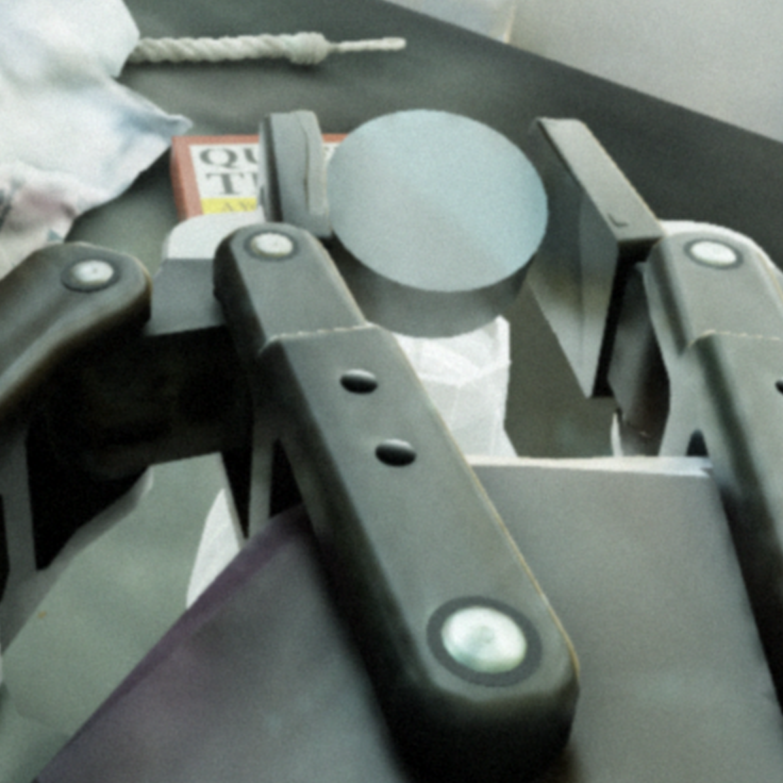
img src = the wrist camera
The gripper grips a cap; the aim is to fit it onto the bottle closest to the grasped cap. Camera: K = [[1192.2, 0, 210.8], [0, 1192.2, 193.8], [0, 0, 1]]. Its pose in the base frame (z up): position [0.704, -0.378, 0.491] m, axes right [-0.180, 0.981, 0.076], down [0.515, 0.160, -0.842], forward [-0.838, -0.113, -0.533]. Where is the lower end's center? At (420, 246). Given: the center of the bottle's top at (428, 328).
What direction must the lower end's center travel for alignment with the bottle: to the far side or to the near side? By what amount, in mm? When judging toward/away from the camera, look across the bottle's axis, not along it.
Near side, 2.4 mm

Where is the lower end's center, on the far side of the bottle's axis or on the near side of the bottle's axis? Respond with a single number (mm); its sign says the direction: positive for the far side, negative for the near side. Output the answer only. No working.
2.4

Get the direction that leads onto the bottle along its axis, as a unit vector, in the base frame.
[0.00, 0.00, -1.00]

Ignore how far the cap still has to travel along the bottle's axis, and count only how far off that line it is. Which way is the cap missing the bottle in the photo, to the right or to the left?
It's missing it to the left.

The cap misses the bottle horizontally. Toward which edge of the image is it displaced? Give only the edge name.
left

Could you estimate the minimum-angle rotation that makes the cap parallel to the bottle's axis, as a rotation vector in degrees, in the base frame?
[1, -22, 0]

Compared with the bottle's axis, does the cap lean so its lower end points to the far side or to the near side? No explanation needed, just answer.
Far side

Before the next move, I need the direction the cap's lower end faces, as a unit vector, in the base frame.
[-0.37, -0.01, -0.93]

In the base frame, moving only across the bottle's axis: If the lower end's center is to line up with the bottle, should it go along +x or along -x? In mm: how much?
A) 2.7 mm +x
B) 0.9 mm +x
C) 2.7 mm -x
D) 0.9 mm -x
A
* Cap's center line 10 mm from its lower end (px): (431, 204)
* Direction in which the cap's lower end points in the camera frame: [-0.01, 0.59, 0.81]
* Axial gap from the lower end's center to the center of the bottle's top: 11.9 mm
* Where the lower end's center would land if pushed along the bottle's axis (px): (406, 313)
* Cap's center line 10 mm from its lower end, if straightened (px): (432, 185)
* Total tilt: 22 degrees
